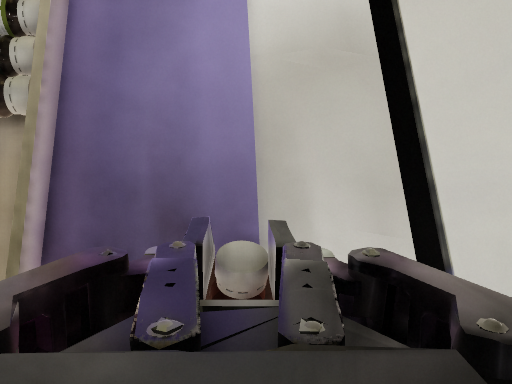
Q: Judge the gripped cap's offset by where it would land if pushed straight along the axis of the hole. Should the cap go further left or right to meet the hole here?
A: left
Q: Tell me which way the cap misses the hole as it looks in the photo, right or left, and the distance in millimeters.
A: Right, 1.6 millimeters
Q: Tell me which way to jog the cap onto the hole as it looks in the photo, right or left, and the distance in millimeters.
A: Left, 1.6 millimeters
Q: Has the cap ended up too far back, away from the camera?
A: Yes
